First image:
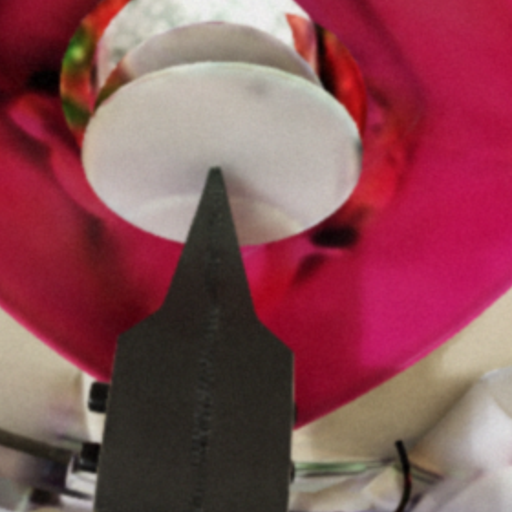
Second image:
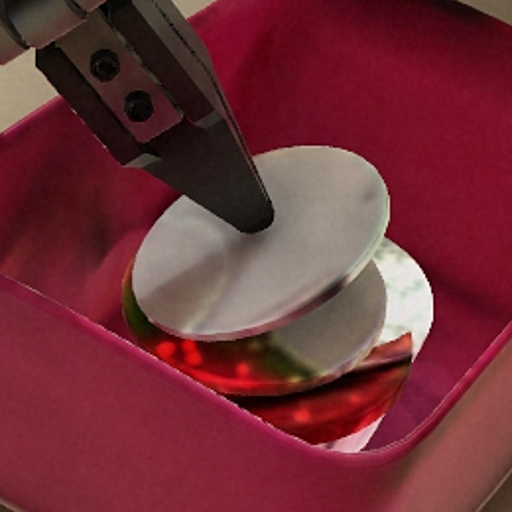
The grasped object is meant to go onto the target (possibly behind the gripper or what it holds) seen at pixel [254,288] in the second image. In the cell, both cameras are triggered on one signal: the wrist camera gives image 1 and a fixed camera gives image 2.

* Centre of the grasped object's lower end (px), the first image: (222, 168)
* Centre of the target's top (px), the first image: (213, 145)
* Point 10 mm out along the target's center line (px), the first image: (218, 166)
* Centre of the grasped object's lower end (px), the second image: (261, 242)
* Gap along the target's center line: 12.2 mm
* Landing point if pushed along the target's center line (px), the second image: (258, 289)
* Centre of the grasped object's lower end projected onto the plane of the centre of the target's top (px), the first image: (215, 142)

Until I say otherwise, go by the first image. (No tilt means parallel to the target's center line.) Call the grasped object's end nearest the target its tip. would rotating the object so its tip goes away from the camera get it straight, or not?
yes
